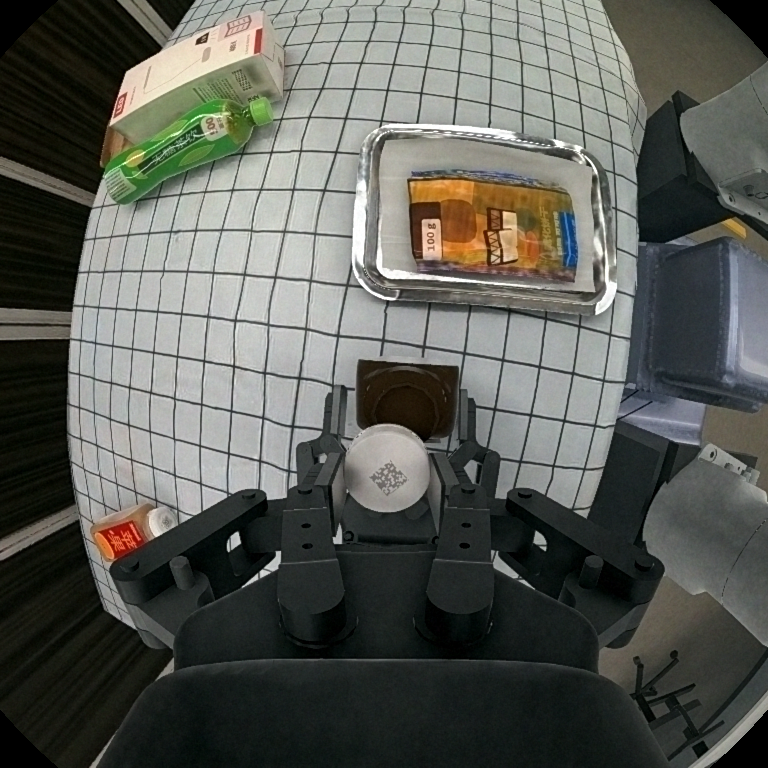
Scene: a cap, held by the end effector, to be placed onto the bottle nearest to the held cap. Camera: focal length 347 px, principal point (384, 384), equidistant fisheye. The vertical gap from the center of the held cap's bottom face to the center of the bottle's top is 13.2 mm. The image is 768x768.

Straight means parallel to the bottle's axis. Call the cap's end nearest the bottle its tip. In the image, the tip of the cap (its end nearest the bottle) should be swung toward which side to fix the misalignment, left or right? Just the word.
right
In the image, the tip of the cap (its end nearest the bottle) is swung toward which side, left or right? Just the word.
left
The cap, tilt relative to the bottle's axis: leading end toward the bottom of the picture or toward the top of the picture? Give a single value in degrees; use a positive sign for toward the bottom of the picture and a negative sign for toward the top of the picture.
-1
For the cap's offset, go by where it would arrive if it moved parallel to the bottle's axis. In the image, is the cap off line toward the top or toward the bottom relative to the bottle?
Toward the bottom
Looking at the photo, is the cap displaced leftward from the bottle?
Yes
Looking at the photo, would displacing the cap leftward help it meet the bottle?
No
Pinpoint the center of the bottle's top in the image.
(405, 416)
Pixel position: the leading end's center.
(387, 464)
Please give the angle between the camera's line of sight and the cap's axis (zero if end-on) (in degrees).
20°
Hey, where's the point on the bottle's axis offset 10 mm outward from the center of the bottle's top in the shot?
(405, 420)
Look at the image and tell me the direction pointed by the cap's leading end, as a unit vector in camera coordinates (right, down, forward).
[0.02, -0.12, 0.99]
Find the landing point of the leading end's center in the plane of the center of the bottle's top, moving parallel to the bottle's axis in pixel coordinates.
(388, 455)
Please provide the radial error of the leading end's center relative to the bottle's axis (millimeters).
21.4 mm
